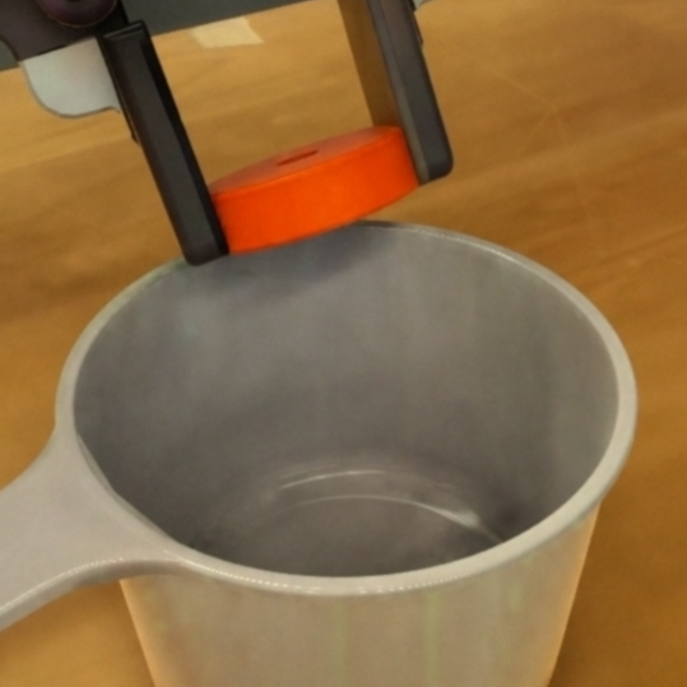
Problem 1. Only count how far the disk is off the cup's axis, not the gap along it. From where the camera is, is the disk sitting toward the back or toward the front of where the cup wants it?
back
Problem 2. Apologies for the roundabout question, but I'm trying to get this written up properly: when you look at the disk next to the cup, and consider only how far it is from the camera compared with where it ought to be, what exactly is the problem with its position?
It's too far from the camera
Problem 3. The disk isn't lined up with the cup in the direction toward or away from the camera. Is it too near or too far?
Too far
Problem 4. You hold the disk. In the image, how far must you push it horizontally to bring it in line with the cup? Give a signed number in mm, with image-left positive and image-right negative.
-3.9 mm
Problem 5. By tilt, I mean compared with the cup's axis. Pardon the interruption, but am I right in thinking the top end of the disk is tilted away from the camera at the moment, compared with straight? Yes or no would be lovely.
Yes
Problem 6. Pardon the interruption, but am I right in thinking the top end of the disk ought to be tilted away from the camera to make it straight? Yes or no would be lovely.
No
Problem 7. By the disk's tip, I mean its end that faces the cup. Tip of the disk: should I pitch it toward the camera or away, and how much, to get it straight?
Away, 21.8°
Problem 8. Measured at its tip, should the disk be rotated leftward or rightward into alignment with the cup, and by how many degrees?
Leftward, 16.7°
